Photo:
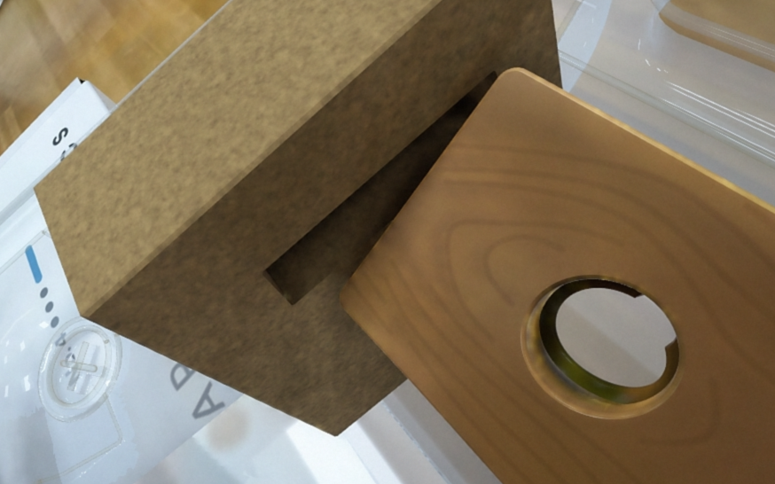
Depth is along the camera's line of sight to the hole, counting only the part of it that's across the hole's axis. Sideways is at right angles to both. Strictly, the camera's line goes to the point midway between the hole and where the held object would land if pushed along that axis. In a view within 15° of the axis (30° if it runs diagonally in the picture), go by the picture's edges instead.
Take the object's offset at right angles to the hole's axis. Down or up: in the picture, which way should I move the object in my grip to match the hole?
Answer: down

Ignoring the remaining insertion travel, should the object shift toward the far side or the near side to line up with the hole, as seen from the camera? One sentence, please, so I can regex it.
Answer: It should shift toward the near side.

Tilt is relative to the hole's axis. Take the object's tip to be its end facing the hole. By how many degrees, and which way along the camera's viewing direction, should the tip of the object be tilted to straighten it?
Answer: 9° away from the camera

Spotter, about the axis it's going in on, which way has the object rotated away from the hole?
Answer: Counterclockwise

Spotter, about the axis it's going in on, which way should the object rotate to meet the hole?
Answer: Clockwise
